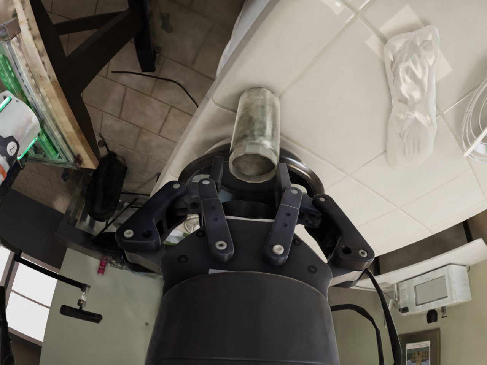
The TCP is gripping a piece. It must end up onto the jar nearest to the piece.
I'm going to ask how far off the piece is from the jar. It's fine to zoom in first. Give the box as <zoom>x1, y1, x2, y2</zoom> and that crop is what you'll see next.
<zoom>190, 140, 330, 280</zoom>
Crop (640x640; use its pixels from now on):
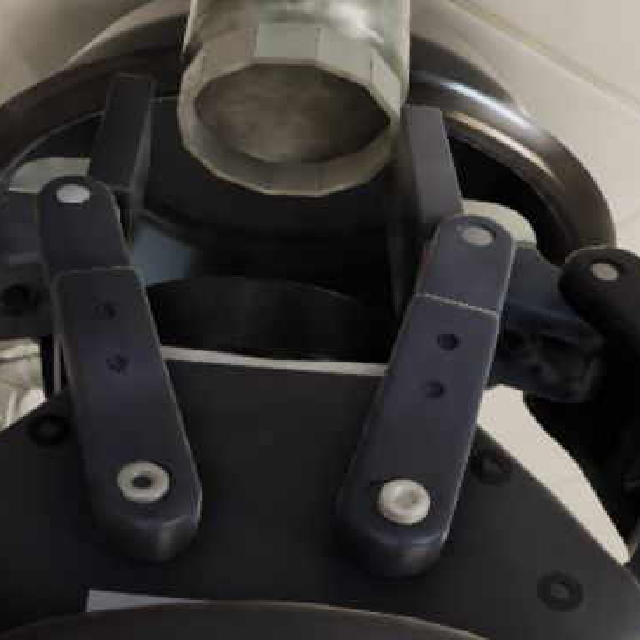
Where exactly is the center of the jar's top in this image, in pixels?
(288, 131)
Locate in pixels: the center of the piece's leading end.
(258, 330)
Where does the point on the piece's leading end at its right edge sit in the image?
(401, 344)
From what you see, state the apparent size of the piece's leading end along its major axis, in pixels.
286 px
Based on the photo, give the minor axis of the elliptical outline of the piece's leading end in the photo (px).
95 px
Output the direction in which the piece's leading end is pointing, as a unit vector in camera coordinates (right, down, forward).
[0.10, -0.89, 0.43]
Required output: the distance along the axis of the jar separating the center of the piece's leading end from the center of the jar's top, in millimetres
37.1 mm
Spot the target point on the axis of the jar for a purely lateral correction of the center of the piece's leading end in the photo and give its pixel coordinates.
(269, 322)
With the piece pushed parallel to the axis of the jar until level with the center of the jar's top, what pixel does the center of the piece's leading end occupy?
(278, 141)
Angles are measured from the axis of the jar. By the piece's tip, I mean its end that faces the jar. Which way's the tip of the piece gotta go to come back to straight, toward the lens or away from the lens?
Away
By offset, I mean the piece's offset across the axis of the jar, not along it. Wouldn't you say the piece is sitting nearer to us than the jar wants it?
No
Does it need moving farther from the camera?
No.
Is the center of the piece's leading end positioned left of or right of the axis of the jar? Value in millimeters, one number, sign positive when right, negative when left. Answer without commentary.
-1.6
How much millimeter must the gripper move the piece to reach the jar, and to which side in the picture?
1.6 mm to the right
